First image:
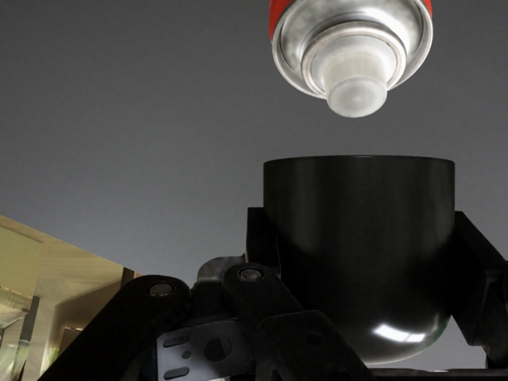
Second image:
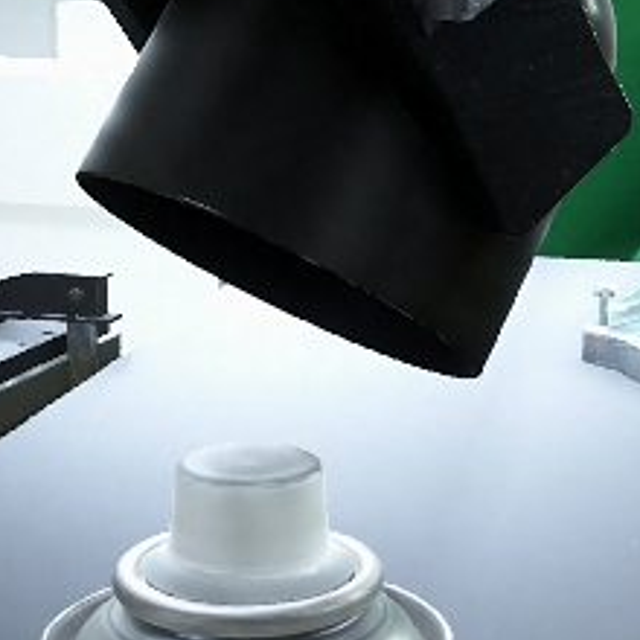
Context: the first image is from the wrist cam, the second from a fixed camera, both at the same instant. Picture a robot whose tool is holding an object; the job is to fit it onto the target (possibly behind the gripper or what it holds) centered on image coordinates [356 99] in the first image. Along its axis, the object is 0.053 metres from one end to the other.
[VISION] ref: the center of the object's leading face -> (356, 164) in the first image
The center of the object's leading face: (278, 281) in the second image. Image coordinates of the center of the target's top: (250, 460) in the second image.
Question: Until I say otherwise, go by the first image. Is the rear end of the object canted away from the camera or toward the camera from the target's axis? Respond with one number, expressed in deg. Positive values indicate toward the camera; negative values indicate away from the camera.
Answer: -31.1

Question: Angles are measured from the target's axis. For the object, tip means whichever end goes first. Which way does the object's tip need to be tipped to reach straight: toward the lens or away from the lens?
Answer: Away from the lens, by 31.1°.

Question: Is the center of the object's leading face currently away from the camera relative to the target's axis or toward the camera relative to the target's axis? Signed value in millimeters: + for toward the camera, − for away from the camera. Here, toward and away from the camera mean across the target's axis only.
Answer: -2.5

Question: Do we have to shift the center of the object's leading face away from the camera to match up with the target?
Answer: no

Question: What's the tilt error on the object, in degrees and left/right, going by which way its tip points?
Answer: 6.0° right
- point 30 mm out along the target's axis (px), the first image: (366, 183)
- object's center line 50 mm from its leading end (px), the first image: (355, 345)
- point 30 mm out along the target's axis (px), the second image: (251, 210)
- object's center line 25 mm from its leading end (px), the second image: (372, 95)
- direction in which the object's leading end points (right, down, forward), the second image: [-0.42, 0.89, -0.16]
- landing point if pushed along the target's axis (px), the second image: (277, 459)
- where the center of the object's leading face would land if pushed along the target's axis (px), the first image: (350, 106)
